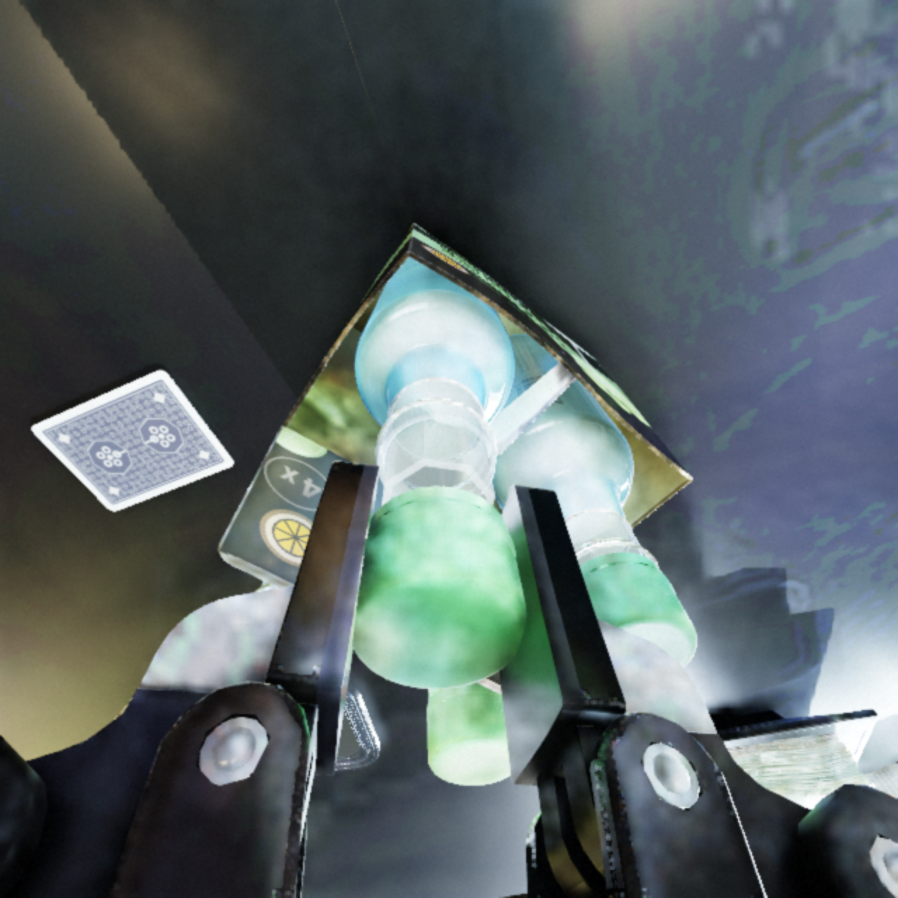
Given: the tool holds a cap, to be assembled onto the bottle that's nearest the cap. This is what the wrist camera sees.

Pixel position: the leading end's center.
(436, 545)
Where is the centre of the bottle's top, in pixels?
(437, 507)
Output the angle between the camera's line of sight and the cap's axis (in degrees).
42
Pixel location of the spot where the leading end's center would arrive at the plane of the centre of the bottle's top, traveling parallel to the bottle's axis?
(436, 526)
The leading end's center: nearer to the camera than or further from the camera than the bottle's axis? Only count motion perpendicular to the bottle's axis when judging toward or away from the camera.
Further
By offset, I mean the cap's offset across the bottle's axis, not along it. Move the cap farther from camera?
No
